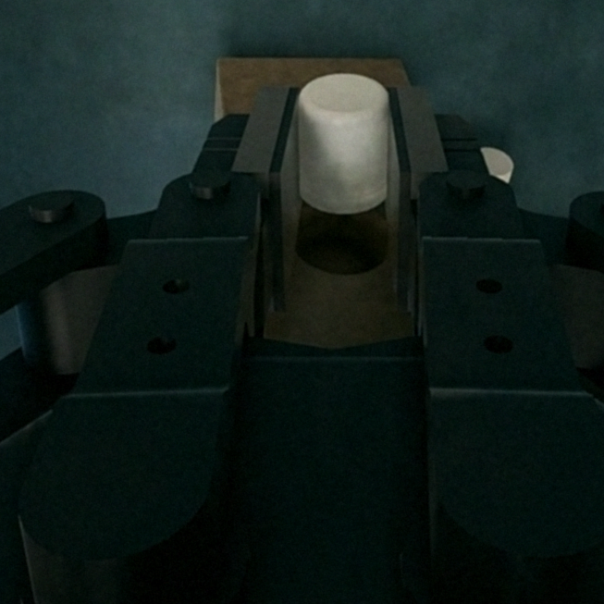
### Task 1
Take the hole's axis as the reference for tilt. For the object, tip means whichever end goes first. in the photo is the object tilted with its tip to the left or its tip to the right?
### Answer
right
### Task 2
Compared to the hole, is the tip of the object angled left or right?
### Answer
Right.
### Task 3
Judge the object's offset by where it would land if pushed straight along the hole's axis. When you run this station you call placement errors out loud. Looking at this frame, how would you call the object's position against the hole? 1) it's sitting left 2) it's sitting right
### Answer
1
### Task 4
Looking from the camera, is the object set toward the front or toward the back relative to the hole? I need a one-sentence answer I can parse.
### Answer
It is set toward the back.
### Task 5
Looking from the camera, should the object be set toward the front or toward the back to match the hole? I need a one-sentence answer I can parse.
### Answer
It should be set toward the front.
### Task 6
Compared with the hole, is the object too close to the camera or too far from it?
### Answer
Too far
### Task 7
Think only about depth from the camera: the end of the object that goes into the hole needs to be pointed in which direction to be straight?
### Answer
Away from the camera
